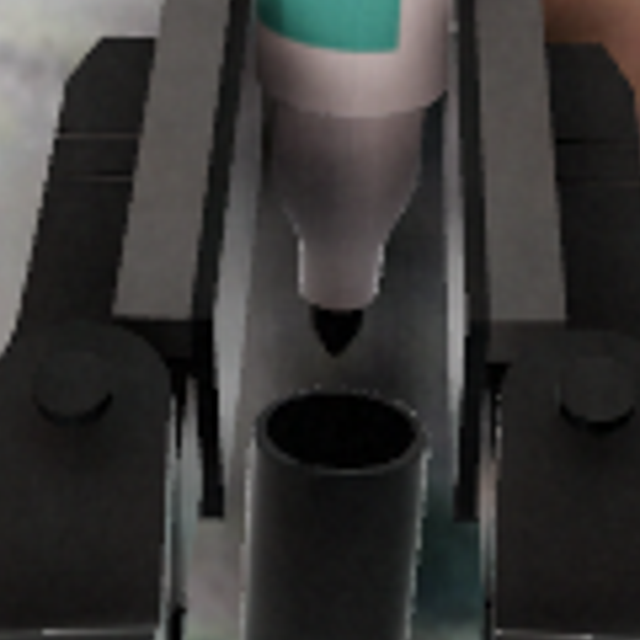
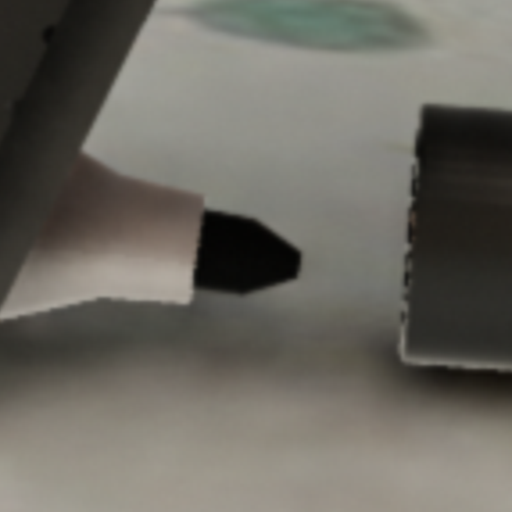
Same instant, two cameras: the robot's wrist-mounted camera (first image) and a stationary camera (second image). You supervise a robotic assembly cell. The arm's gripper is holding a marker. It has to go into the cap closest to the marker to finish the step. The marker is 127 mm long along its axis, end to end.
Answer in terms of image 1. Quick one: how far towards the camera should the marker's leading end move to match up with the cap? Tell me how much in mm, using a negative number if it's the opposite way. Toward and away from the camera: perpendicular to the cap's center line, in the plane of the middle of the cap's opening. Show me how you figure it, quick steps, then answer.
Image 1: leading end at (335,351), cap at (340,429)
Image 2: leading end at (299,265), cap at (410,232)
Let g be the gap along the axis, d the offset away from image 1's camera, and s the offset to the right in image 1
s ≈ -1.0 mm
In image 1 it looks 6.5 mm out along the axis: 0.87 g + 0.49 d = 6.5
In image 2 it looks 2.4 mm across the axis (down is positive): 0.95 d - 0.33 s = 2.4
Solving: g = 6.2 mm, d = 2.2 mm
Answer: 2.2
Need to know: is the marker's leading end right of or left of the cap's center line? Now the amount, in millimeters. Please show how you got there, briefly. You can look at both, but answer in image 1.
Leading end at (335,351), cap at (340,429)
Gap along the axis ≈ 6.3 mm
Pushed straight in, it lands at (330,416)
Its miss has a component of 11.2 px left
Scale that way ≈ 11.62 px/mm
Offset = 11.2 / 11.62 = 1.0 mm
Answer: left, 1.0 mm
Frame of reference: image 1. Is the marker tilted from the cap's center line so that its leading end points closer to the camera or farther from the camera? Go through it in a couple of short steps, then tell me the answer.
Leading end at (335,351)
30 mm back along its center line: (354,32)
If it were straight, that would be at (359,20)
The difference has a component of 11.1 px closer to the camera
At about 4.04 px/mm, that's 11.1 / 4.04 = 2.7 mm
Its back end leans asin(2.7 / 30) = 5° that way, so its leading end points farther from the camera
Answer: farther
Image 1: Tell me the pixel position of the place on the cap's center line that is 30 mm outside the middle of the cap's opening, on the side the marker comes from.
(365,102)
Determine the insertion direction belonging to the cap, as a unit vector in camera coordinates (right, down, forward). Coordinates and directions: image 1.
[-0.08, 0.95, 0.29]
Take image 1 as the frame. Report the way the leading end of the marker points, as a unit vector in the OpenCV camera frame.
[-0.07, 0.92, 0.38]
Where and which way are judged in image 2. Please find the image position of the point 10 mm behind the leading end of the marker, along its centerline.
(129,238)
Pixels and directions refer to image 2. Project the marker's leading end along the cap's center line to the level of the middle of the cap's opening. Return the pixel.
(407,273)
